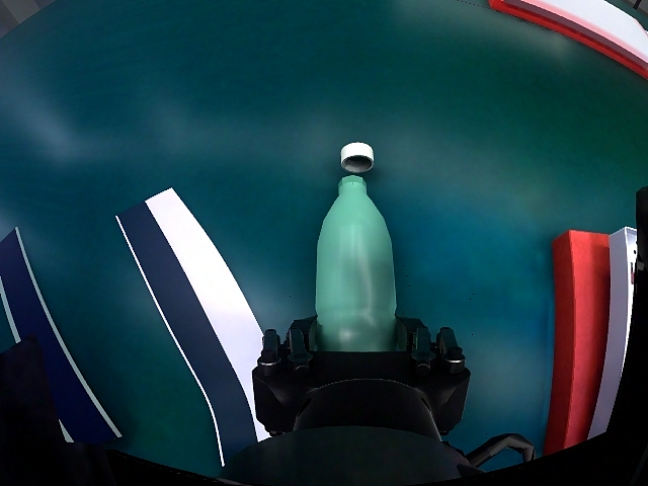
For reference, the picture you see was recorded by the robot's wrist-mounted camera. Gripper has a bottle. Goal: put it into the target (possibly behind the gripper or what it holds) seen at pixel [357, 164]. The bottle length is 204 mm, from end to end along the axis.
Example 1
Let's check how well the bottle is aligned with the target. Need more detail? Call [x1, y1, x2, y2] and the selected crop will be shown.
[250, 130, 400, 280]
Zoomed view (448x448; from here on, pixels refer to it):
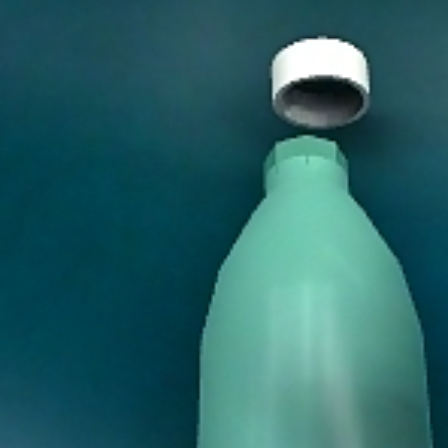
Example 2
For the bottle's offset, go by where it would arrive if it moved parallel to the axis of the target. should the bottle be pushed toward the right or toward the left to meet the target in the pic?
toward the right
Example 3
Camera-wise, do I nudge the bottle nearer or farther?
nearer
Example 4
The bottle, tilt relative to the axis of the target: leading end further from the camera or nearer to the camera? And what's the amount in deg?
Further, 9°
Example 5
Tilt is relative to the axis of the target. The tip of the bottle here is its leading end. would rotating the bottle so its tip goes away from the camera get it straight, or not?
no
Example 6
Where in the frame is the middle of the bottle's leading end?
[305, 161]
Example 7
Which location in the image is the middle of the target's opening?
[321, 102]
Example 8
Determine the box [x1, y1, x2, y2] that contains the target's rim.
[279, 79, 363, 124]
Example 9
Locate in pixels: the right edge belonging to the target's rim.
[364, 101]
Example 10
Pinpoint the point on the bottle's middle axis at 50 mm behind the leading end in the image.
[310, 300]
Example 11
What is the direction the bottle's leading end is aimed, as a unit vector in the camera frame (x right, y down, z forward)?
[0.02, -0.88, 0.47]
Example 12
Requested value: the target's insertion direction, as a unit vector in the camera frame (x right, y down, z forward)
[0.00, -0.94, 0.33]
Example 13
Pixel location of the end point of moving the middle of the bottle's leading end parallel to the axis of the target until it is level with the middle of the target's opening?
[303, 111]
